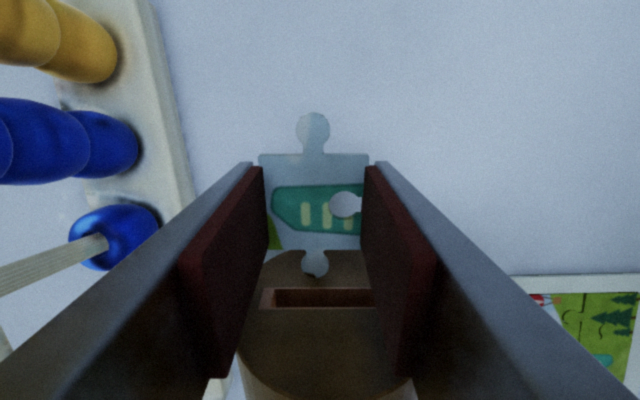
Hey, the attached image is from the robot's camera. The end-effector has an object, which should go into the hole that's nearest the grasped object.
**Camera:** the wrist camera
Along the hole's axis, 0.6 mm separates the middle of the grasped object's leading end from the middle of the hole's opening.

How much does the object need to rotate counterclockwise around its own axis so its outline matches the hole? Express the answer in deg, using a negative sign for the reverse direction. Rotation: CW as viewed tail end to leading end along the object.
0
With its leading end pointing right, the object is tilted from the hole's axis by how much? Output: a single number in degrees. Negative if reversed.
-1
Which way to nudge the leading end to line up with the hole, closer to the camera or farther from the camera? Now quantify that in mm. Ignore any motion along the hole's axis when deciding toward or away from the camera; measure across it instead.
9 mm closer
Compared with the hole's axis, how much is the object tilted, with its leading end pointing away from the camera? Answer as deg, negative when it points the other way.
-2
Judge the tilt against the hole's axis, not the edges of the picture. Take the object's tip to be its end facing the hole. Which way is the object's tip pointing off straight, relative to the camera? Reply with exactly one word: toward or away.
toward
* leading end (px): [315, 275]
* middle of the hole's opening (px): [330, 297]
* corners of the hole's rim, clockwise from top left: [274, 289], [386, 288], [391, 307], [270, 307]
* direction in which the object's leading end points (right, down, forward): [0.00, 0.92, 0.40]
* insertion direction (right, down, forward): [0.01, 0.90, 0.43]
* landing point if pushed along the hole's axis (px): [315, 277]
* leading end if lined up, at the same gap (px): [330, 296]
